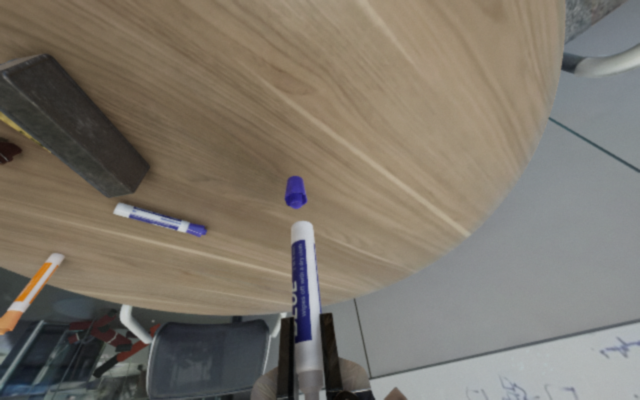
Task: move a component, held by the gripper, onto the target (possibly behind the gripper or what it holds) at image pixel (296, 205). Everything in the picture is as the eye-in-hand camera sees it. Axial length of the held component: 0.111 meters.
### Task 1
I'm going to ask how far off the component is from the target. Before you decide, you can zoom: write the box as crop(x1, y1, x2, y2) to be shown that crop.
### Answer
crop(260, 190, 360, 290)
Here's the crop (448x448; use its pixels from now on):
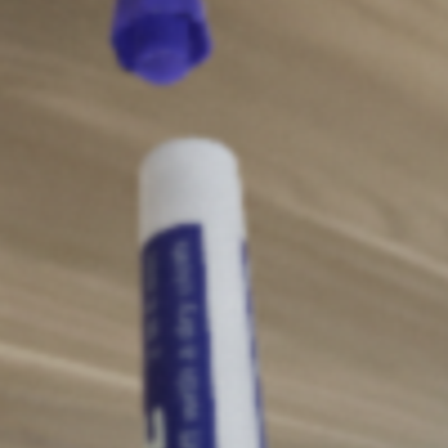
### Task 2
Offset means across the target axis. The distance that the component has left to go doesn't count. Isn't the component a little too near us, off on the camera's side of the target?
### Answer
No
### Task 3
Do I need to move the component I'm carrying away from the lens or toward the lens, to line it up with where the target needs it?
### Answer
I need to move it toward the lens.
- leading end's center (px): [188, 168]
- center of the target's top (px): [163, 68]
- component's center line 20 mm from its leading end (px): [194, 265]
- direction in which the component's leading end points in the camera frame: [-0.10, -0.71, 0.70]
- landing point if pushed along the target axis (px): [183, 89]
